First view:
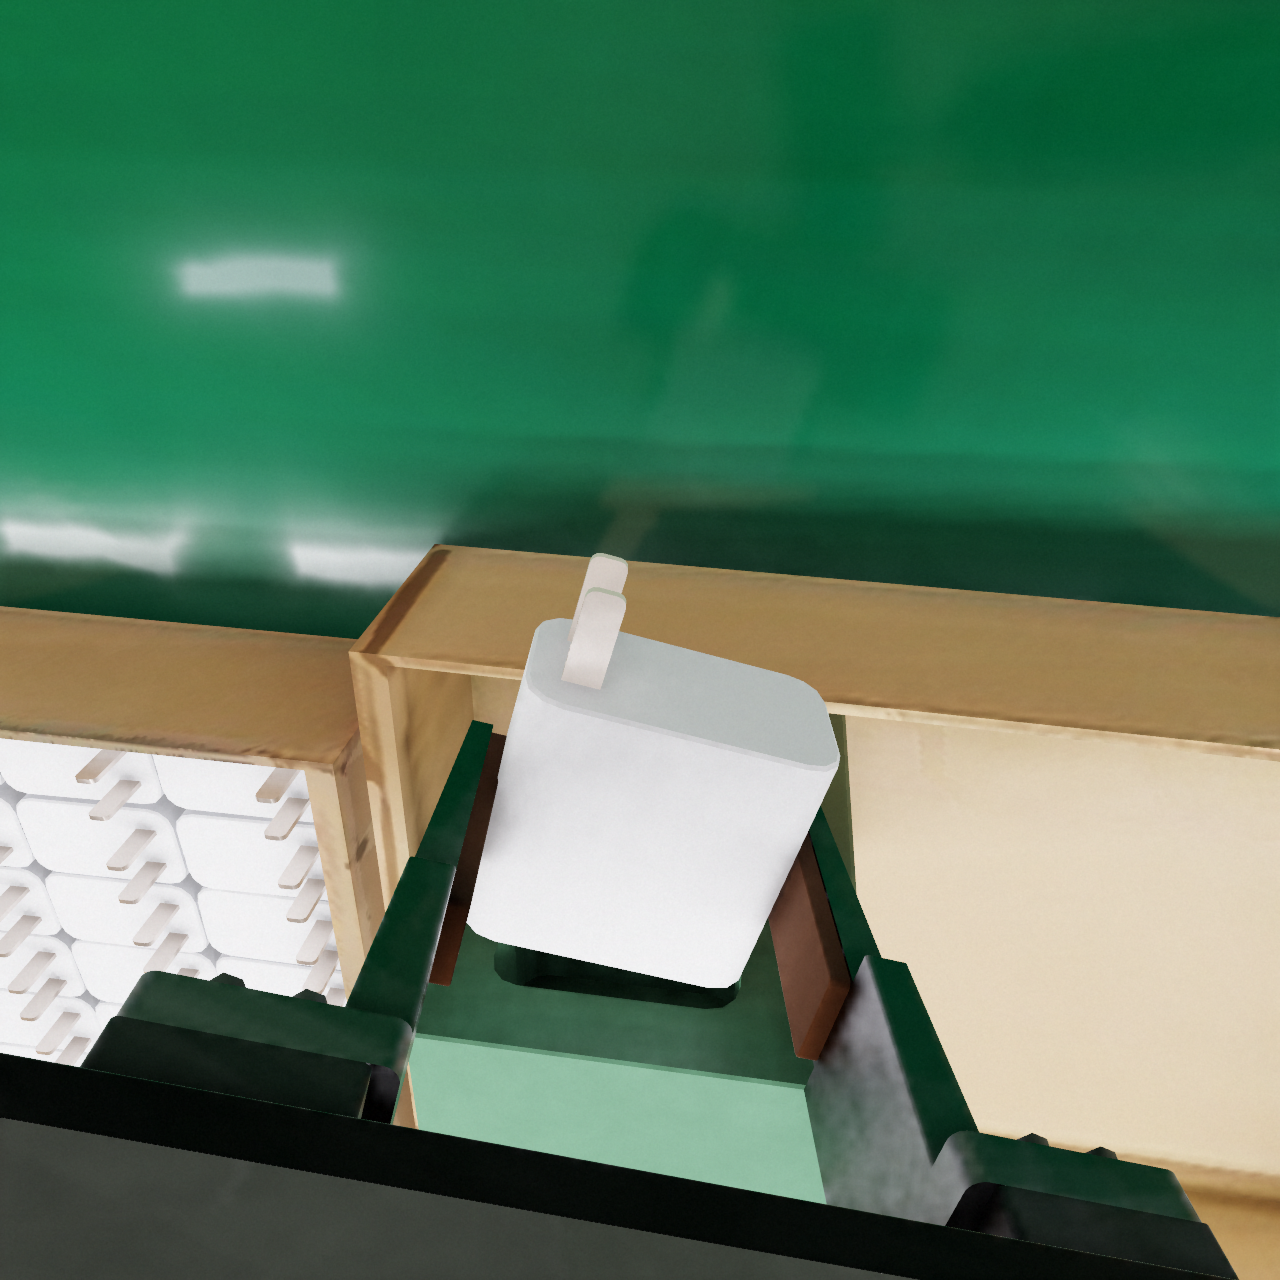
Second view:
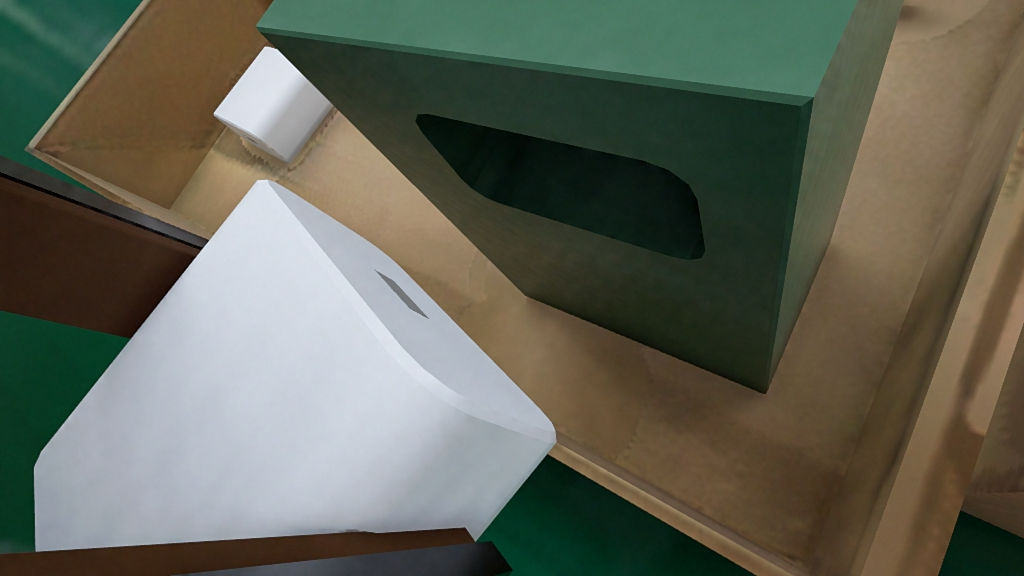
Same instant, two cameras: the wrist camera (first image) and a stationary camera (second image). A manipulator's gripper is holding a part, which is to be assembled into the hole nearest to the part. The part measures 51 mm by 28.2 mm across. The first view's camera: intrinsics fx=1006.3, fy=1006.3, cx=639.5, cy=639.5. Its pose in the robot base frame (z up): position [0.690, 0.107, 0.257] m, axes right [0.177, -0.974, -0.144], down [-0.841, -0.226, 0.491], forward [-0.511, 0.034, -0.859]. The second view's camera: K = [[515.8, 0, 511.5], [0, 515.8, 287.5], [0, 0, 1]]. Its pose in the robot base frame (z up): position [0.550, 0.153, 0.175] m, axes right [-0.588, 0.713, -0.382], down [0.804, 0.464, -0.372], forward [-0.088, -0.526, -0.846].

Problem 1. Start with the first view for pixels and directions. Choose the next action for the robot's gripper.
Swing the part's rear end 15 deg to the left, pivoting on its leading end. Roll it 7 deg clockwise, as seen from its rear end. Move the part 3.3 mm to the right and 20.0 mm further from the camera. Then guide it straight in.
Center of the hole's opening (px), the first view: (621, 942)
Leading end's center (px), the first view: (604, 910)
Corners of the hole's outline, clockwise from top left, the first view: (519, 881), (746, 907), (738, 1013), (485, 981)
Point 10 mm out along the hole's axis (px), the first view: (621, 908)
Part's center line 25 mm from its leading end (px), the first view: (643, 805)
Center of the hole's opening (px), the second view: (553, 187)
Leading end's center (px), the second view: (401, 293)
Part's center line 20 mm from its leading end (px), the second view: (304, 412)
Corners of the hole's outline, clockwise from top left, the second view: (401, 107), (693, 171), (708, 268), (475, 196)
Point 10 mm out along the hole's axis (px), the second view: (526, 236)
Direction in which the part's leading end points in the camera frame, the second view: [0.63, -0.78, -0.01]
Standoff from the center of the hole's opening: 29.5 mm
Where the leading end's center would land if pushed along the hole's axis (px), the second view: (507, 109)
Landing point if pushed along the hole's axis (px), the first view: (604, 1019)
